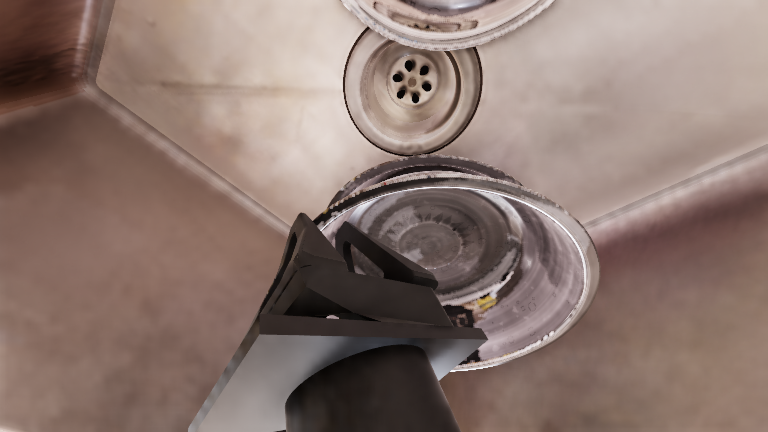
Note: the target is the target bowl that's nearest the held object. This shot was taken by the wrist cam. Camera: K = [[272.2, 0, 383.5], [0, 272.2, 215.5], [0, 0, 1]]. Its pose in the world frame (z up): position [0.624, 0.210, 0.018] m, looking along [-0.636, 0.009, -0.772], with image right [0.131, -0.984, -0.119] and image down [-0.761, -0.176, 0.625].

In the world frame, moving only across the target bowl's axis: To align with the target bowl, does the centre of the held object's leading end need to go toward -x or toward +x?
-x

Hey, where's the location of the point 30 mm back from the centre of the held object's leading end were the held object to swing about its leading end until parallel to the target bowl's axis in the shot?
[429, 272]

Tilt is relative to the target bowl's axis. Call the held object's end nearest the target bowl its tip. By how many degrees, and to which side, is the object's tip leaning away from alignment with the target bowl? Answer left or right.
2 degrees, left

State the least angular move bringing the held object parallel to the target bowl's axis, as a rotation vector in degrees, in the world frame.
[-2, -2, 0]

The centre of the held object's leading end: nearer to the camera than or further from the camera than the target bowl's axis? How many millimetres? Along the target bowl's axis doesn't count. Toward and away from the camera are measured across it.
Nearer, 19 mm

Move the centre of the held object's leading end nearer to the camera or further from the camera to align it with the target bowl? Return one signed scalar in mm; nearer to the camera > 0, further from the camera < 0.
-19

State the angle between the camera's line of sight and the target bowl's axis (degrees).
47 deg

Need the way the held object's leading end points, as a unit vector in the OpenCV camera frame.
[0.08, -0.60, 0.80]

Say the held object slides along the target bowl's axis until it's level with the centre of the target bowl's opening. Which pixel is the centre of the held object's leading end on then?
[429, 241]

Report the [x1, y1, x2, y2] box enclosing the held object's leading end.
[361, 187, 500, 288]

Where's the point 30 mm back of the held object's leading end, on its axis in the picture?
[430, 271]

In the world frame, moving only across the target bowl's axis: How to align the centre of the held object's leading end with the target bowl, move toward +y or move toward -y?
-y

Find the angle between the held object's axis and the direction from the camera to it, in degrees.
43 deg

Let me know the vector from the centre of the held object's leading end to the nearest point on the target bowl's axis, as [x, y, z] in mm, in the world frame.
[-18.5, -3.0, 0.0]

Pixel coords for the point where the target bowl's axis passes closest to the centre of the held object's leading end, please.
[427, 260]

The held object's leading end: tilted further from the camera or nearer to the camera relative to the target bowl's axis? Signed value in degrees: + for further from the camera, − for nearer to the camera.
2

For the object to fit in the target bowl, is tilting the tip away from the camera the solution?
No

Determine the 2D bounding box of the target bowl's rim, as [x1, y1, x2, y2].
[328, 165, 539, 312]

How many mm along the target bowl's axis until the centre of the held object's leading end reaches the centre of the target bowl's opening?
5 mm

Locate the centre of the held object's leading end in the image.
[429, 245]

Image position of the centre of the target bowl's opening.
[427, 255]
